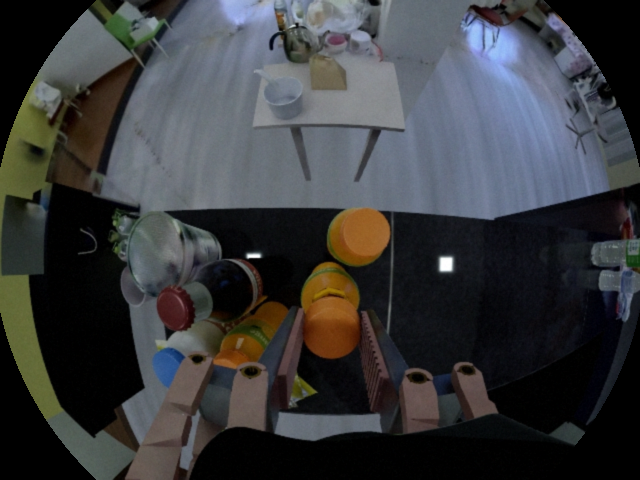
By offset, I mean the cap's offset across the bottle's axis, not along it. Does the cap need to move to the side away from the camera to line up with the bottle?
No
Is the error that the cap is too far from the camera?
Yes
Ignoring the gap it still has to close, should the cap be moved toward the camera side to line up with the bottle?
Yes
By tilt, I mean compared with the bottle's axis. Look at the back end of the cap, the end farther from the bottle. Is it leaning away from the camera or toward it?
Away
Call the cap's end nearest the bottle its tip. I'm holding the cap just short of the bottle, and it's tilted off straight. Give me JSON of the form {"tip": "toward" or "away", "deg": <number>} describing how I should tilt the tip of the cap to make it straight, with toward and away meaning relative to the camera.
{"tip": "away", "deg": 5}
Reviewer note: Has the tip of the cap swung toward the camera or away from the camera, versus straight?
The tip has swung 5° toward the camera.
